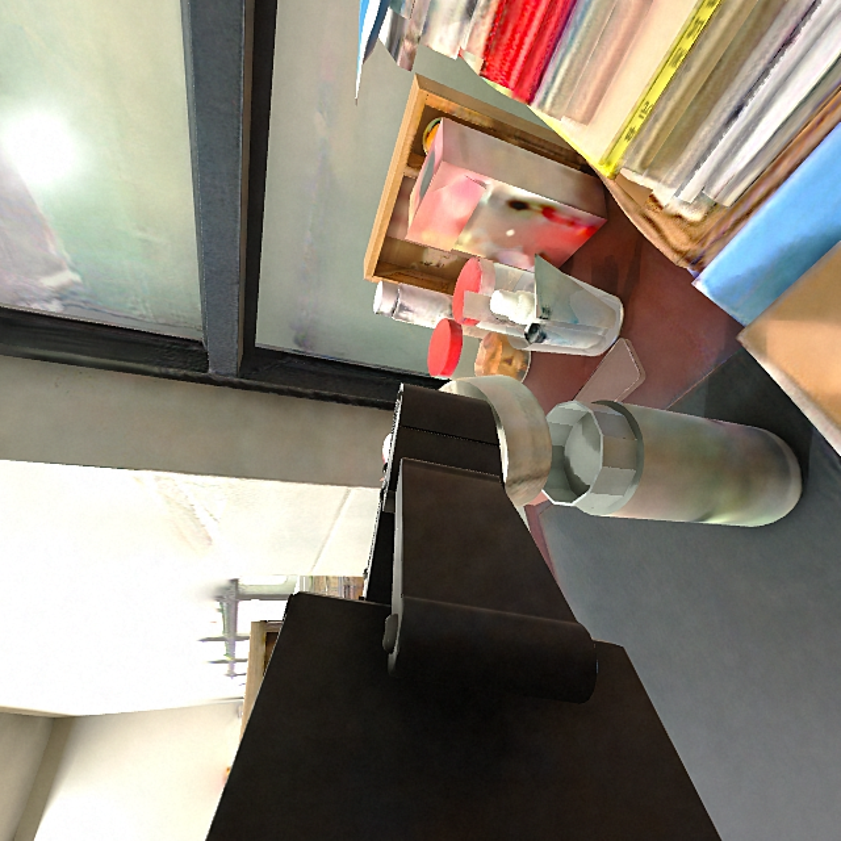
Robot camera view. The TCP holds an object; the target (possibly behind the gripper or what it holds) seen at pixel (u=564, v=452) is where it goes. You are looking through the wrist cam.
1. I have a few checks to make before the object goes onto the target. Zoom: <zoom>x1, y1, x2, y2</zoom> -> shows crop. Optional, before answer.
<zoom>400, 330, 680, 610</zoom>
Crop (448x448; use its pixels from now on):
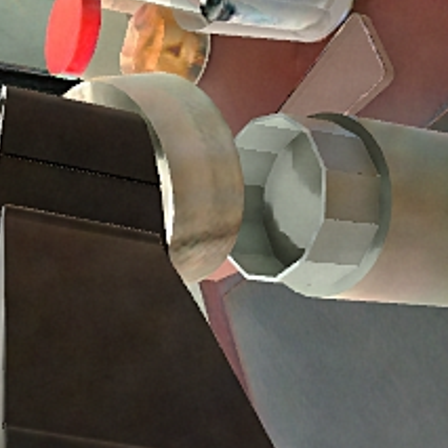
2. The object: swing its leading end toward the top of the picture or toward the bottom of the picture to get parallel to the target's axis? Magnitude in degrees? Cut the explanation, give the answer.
down, 13 degrees
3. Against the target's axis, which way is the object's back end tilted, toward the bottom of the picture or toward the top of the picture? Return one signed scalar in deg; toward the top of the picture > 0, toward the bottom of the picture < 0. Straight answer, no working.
-13
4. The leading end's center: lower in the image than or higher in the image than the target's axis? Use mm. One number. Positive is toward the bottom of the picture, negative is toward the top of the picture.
-1.5
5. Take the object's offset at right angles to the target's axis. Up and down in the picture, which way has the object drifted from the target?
Up
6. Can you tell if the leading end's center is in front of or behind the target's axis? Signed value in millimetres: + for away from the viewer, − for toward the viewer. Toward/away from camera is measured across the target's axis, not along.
-9.6
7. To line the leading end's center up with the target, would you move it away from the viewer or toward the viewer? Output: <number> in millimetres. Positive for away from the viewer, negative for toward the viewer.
9.6
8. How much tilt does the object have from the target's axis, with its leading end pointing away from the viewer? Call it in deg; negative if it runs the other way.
13
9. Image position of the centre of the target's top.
(263, 196)
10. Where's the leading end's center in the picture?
(159, 178)
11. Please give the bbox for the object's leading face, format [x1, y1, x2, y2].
[95, 71, 244, 284]
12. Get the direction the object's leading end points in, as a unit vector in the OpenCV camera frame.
[0.85, -0.10, 0.52]
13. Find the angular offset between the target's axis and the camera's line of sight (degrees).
52 degrees
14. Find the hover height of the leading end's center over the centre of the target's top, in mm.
44.0 mm
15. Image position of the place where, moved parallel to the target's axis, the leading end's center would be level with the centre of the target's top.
(284, 194)
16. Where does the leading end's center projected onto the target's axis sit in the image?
(143, 181)
